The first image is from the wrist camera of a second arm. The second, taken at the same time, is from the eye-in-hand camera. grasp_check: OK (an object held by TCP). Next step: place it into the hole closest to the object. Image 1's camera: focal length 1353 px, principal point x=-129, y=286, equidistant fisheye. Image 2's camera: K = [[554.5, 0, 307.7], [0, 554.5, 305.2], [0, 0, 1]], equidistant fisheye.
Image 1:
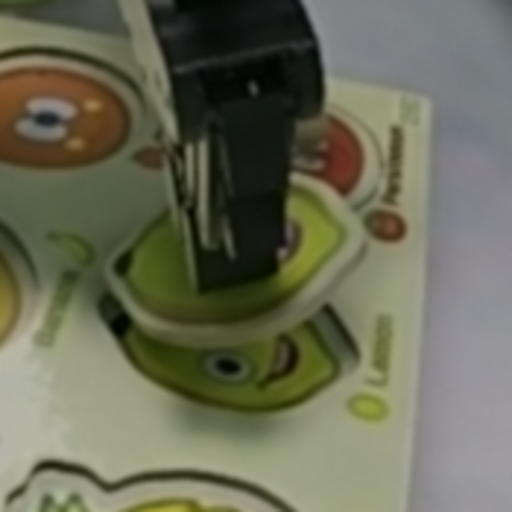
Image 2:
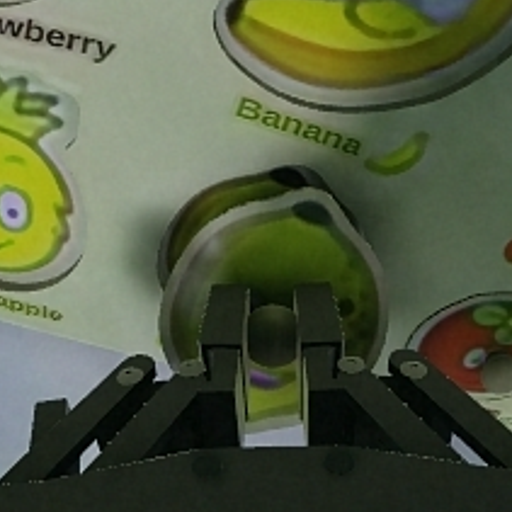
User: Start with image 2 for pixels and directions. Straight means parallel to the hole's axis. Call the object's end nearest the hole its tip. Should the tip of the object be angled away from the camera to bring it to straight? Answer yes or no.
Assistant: no

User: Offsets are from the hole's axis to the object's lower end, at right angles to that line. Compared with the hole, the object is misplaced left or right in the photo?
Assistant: Right

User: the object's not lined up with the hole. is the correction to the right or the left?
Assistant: to the left
